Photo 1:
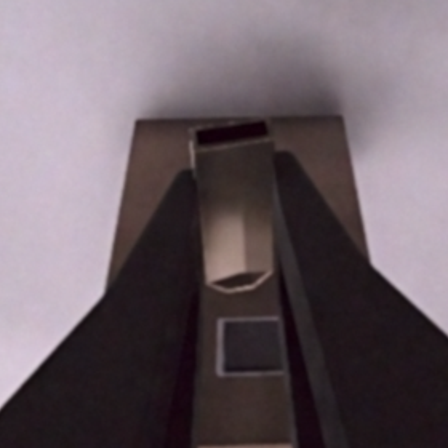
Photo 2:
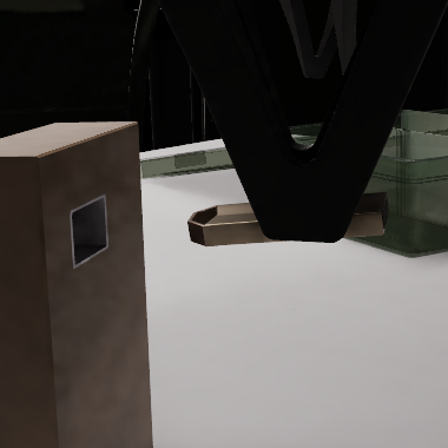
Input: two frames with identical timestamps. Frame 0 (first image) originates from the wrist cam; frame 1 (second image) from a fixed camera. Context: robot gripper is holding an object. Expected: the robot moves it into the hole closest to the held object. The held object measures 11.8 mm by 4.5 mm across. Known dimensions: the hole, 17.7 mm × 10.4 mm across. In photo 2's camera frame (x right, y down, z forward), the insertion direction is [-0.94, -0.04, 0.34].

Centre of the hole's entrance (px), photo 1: (268, 345)
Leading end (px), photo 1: (238, 279)
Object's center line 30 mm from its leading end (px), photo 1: (233, 166)
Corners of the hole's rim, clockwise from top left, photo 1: (222, 321), (312, 318), (318, 370), (221, 373)
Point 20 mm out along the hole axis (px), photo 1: (269, 277)
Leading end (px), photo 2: (191, 226)
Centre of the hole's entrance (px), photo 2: (90, 230)
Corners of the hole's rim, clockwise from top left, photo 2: (71, 213), (104, 196), (106, 245), (75, 265)
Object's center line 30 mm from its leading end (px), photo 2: (344, 216)
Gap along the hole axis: 19.6 mm
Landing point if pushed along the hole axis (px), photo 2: (99, 225)
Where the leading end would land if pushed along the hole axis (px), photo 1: (240, 345)
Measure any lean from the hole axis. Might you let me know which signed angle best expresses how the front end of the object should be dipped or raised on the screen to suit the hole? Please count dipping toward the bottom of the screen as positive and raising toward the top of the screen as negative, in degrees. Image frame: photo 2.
-5°
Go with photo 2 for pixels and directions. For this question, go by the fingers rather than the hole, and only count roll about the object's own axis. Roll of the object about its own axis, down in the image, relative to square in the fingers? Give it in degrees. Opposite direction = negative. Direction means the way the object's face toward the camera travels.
8
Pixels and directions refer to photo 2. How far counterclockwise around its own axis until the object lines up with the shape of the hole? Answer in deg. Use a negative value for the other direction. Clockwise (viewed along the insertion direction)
-9
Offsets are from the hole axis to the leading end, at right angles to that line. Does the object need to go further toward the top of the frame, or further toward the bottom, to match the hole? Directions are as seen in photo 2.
Further toward the bottom
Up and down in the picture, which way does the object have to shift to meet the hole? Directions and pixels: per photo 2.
Down
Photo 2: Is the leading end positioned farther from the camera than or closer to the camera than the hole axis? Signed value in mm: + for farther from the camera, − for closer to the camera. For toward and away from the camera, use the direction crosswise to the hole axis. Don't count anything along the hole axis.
5.3
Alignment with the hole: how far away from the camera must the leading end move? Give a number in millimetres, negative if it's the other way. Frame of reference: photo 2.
-5.3
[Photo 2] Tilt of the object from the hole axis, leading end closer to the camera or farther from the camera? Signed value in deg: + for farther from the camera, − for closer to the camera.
0
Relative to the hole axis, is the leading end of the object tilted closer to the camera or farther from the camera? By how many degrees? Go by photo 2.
0°
